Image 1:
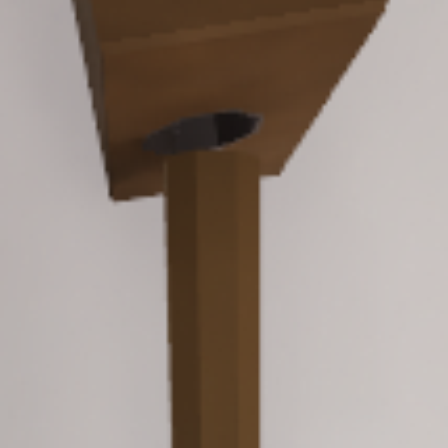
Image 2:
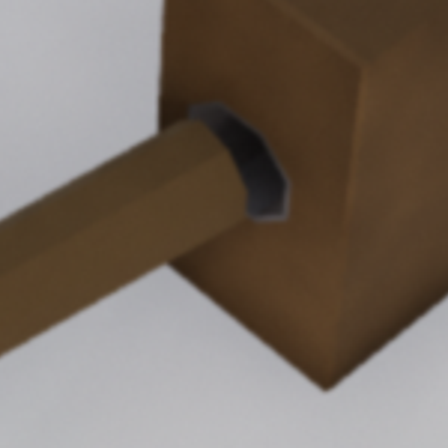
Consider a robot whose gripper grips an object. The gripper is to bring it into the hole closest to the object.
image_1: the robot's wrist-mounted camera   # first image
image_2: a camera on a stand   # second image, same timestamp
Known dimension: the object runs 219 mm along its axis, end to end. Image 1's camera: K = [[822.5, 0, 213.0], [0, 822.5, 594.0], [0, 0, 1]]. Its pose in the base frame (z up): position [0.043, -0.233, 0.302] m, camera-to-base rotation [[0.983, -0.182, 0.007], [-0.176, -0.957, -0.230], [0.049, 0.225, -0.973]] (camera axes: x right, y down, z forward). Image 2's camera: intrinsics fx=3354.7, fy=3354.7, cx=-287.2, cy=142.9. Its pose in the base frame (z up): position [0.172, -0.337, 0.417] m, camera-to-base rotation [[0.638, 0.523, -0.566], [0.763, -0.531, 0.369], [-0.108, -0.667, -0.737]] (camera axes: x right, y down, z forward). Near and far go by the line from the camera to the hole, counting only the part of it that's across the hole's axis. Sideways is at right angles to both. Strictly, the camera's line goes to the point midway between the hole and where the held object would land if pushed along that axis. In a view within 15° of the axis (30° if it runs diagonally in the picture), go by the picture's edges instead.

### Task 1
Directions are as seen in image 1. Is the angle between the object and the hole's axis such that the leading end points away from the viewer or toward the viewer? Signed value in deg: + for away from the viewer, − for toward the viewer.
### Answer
0
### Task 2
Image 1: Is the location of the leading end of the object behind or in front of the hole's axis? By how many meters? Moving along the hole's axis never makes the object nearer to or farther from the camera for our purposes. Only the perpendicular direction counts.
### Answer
0.002 m in front
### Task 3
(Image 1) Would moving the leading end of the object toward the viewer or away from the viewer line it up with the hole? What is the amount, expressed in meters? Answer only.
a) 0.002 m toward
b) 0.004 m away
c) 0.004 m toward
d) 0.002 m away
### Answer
d
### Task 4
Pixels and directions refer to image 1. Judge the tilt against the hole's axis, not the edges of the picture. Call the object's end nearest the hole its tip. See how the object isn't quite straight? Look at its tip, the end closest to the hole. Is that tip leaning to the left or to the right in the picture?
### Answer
Right
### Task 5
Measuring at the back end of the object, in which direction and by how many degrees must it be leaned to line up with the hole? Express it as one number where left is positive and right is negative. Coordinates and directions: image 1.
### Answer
-9°
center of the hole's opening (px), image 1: [203, 134]
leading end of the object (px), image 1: [211, 162]
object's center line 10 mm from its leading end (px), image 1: [212, 279]
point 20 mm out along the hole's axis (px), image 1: [239, 357]
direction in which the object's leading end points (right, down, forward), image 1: [-0.01, -0.97, -0.24]
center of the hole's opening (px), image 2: [238, 162]
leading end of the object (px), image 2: [213, 169]
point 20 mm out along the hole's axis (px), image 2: [52, 302]
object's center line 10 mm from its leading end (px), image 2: [107, 228]
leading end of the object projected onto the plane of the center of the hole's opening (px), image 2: [239, 149]
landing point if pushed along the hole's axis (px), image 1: [205, 127]
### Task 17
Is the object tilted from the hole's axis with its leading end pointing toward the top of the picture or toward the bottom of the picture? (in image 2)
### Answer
down
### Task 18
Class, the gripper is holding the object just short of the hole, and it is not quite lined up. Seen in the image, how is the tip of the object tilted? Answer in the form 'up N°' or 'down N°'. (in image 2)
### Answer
down 7°
